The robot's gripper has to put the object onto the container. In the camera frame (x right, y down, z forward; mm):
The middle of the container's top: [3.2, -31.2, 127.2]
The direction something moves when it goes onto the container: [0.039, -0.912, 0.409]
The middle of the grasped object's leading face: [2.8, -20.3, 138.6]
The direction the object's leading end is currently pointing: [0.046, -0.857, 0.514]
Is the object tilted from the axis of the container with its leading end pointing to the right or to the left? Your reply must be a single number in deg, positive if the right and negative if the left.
0

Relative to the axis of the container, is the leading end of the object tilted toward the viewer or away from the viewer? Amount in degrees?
7° away

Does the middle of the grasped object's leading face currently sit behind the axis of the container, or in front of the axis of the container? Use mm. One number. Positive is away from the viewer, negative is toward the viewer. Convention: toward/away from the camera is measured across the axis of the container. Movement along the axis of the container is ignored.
+14.9
